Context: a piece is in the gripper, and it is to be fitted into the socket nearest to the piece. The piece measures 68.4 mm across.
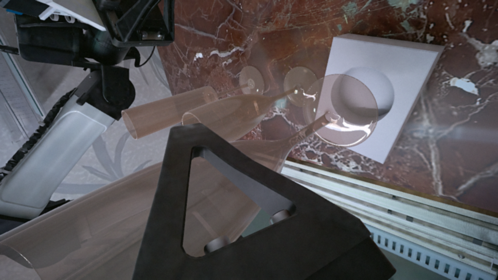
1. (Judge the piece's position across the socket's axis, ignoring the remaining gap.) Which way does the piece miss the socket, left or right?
right

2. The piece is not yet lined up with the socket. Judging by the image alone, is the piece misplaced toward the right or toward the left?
Toward the right

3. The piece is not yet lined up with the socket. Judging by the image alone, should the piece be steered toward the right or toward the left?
Toward the left

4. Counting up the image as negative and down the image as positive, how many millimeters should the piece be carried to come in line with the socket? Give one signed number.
+14.2 mm

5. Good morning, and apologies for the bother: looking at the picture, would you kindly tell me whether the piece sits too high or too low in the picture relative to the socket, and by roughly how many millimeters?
Too high, by 14.2 mm
